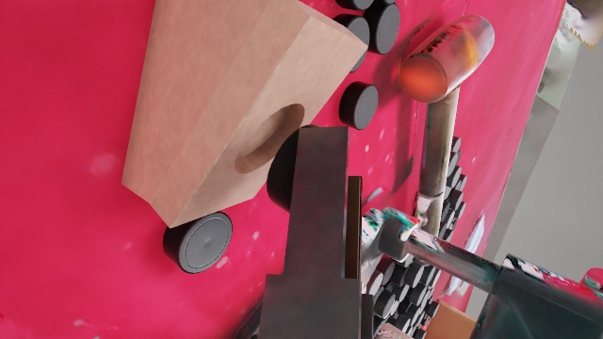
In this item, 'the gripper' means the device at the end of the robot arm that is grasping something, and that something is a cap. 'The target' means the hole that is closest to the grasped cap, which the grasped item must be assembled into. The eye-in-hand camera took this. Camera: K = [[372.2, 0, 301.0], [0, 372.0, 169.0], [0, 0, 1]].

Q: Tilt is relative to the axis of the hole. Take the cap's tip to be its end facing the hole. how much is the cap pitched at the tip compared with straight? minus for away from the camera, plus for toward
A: -11.6°

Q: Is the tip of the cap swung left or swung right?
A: It's swung left.

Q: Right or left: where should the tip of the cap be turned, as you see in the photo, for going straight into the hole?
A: right
